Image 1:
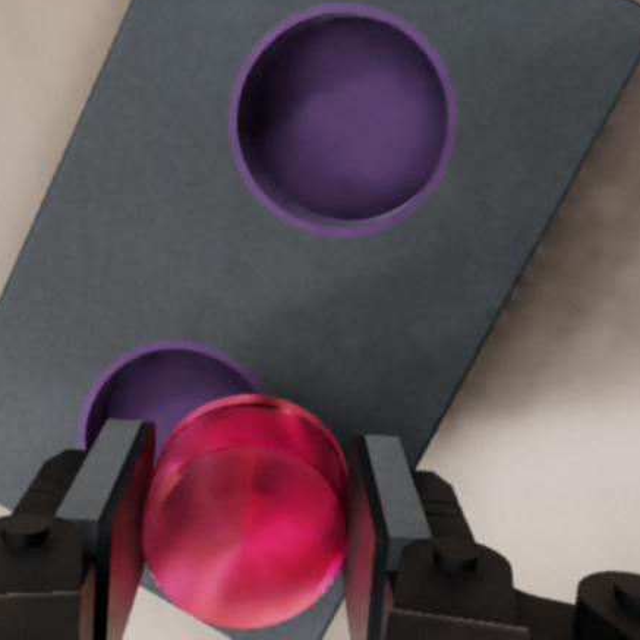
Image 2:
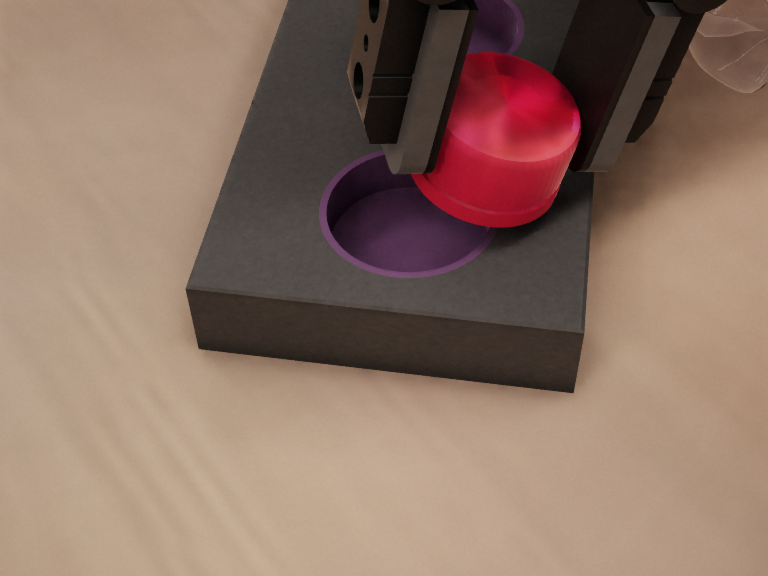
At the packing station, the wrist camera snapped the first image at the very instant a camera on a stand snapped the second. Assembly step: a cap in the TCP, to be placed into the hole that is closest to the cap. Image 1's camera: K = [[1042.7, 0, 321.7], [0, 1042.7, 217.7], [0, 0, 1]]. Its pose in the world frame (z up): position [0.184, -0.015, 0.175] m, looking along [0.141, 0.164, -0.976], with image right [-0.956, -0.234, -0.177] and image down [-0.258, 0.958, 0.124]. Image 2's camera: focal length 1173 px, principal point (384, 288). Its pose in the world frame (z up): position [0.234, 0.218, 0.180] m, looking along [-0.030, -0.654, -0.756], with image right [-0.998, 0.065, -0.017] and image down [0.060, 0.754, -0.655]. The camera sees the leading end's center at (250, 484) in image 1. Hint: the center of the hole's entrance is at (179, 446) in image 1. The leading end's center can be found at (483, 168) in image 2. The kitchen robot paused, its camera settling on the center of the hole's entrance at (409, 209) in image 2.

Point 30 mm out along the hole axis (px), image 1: (111, 520)
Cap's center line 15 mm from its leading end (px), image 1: (245, 535)
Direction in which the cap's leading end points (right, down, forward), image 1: [-0.02, -0.23, 0.97]
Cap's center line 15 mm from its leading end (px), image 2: (505, 112)
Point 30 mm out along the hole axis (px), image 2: (409, 90)
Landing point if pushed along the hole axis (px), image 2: (481, 200)
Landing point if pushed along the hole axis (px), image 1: (263, 464)
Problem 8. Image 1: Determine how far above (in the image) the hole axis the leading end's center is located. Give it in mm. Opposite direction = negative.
-2.2
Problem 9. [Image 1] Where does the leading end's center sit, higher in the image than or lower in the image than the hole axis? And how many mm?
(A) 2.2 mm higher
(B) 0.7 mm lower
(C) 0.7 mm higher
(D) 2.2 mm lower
D
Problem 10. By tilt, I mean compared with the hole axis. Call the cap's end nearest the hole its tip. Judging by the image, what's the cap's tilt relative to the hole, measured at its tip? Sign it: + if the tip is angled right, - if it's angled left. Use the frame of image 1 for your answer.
-11.1°
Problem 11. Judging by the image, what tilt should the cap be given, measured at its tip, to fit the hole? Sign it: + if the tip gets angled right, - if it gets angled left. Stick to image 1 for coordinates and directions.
11.1°
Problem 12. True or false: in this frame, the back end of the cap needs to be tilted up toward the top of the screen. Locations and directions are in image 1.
True
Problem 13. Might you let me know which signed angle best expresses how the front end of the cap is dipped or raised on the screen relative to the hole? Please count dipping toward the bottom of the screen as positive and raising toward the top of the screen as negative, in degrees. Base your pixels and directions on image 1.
-6.2°
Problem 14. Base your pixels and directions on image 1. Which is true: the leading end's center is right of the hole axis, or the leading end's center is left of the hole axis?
Right
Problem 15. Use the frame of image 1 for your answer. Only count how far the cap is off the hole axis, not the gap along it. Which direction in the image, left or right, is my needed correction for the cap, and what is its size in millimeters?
Left, 14.4 mm
